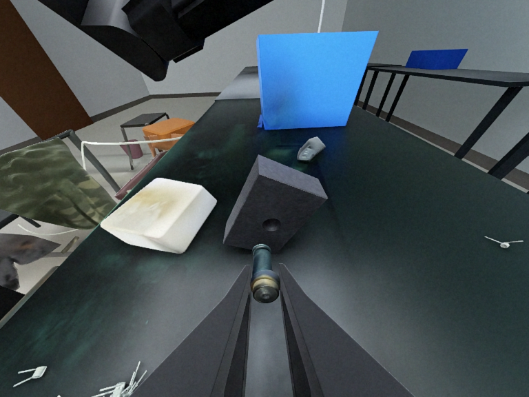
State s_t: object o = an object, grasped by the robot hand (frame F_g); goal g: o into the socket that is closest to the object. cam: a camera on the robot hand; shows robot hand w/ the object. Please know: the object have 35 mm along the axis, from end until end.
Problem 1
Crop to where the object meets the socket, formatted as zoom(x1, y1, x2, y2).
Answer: zoom(170, 190, 320, 340)
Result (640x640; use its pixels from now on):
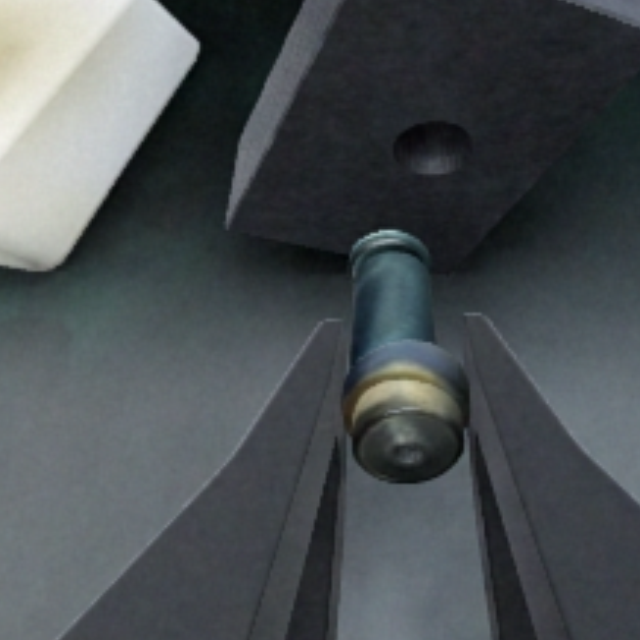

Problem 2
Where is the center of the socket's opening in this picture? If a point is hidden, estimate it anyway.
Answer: [433, 149]

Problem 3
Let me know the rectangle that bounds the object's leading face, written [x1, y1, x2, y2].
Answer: [348, 229, 430, 292]

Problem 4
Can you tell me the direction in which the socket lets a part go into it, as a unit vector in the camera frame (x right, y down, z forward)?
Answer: [-0.04, -0.66, 0.75]

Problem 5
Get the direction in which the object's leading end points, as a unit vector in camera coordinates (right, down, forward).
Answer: [-0.04, -0.42, 0.91]

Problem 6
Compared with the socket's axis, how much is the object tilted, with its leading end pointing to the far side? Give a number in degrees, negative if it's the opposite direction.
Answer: 16

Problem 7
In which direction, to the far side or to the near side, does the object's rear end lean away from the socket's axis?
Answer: Near side

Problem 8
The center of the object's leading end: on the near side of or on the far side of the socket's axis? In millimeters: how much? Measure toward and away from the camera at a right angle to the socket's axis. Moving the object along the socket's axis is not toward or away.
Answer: 2 mm to the far side

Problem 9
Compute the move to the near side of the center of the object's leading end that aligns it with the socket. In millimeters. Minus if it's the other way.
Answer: 2
